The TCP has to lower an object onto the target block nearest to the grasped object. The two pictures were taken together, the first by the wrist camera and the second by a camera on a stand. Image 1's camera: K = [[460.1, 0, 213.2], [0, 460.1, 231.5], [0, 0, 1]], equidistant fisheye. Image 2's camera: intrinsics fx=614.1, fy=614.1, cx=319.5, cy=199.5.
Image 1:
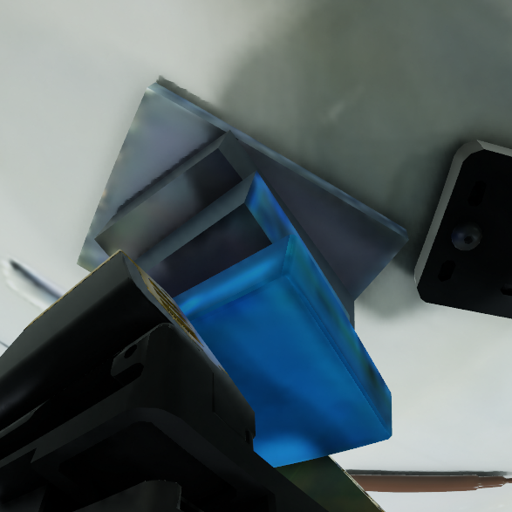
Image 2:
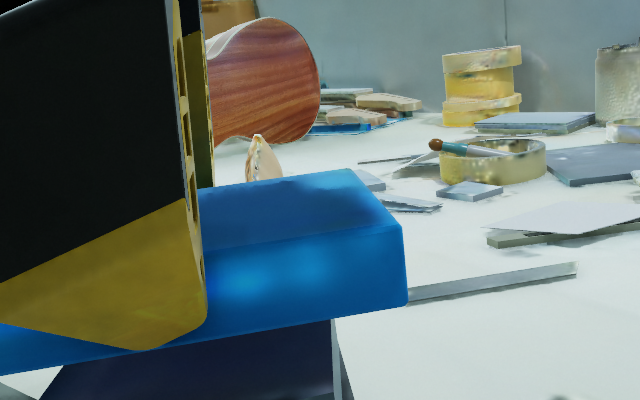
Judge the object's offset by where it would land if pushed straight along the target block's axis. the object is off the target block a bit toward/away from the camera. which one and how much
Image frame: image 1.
away, 4.6 mm
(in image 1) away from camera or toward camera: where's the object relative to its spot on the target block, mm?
away from camera, 4.6 mm
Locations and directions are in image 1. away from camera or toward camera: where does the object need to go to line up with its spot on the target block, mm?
toward camera, 4.6 mm
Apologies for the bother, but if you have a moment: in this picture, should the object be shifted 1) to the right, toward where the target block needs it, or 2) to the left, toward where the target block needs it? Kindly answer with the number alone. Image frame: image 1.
2
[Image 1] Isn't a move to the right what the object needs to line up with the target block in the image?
No
